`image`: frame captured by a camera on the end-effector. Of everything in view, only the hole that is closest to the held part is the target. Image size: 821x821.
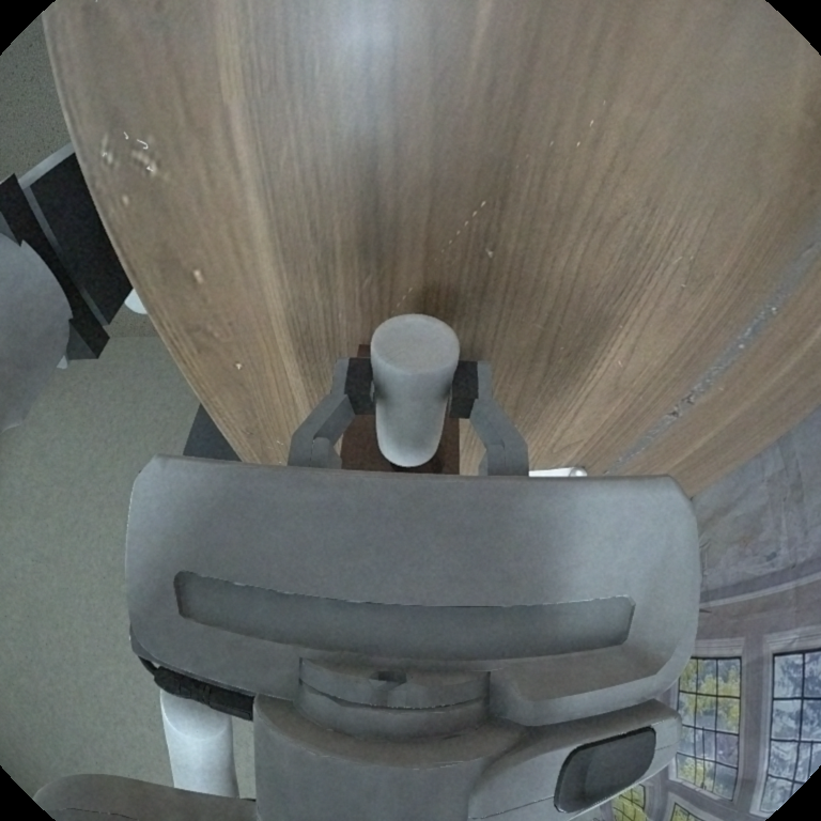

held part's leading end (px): [408, 441]
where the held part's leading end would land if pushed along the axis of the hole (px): [407, 455]
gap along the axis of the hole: 16.6 mm
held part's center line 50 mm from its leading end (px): [412, 388]
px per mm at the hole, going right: 1.8
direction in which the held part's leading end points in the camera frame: [-0.04, 0.52, 0.86]
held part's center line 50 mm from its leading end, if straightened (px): [413, 385]
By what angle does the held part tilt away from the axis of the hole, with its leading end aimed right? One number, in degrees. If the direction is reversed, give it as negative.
0
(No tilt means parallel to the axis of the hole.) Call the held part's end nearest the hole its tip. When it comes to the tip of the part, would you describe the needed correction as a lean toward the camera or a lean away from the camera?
Toward
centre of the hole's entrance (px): [417, 456]
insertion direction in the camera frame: [-0.05, 0.54, 0.84]
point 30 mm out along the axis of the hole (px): [421, 430]
